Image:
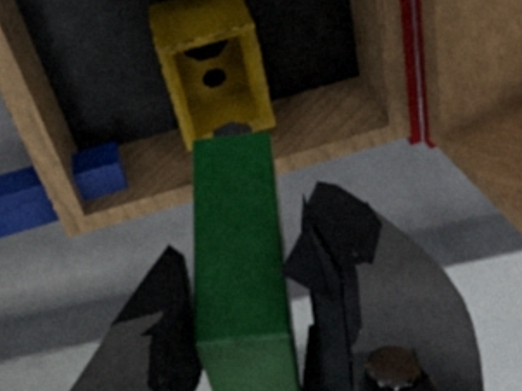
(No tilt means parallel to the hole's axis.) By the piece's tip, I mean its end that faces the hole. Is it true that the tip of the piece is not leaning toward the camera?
No

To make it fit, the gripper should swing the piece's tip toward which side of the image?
Left

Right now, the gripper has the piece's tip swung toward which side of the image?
Right

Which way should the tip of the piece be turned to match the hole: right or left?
Left

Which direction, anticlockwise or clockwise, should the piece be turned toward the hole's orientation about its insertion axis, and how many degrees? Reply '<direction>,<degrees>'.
anticlockwise,3

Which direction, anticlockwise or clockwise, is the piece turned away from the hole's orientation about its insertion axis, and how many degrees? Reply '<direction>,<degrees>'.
clockwise,3
